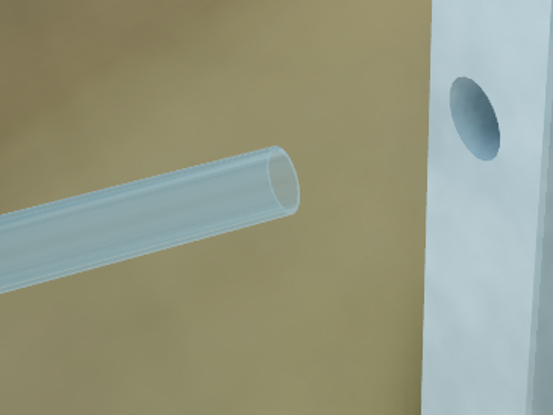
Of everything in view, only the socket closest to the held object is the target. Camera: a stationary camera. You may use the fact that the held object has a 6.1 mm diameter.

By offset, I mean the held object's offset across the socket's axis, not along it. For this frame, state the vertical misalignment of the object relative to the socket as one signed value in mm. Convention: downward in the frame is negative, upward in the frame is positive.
+0.9 mm
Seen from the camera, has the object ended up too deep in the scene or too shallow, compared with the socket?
Too deep
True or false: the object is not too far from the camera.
False
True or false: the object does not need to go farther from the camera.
True
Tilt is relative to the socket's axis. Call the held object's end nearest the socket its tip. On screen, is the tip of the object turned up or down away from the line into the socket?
down
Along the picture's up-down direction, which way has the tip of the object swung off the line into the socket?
Downward
